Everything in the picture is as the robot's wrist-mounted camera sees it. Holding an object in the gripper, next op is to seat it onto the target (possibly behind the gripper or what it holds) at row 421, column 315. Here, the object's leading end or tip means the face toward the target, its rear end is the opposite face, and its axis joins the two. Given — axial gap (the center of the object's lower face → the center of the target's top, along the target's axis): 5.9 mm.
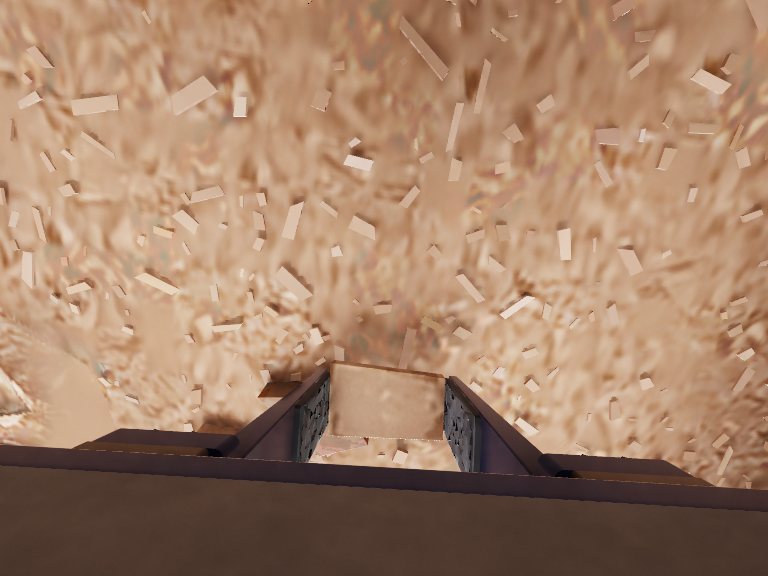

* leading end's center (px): (386, 396)
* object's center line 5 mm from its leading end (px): (386, 399)
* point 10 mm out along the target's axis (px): (310, 435)
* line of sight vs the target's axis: 43°
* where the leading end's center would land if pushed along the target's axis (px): (387, 389)
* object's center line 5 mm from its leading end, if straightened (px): (386, 403)

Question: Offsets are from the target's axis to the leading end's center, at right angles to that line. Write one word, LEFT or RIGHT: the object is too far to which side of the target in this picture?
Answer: RIGHT

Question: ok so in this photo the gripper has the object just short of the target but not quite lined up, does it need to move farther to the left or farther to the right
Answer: farther to the left

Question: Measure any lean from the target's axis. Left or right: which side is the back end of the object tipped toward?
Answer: Left

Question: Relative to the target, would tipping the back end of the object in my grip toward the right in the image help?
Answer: Yes

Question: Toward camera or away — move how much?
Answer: 29.4 mm away from the camera.

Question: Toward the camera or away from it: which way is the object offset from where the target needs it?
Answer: Toward

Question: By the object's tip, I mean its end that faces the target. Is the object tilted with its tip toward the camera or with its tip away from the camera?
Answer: It's tilted 21° with its tip away from the camera.

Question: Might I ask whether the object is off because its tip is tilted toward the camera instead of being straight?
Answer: No
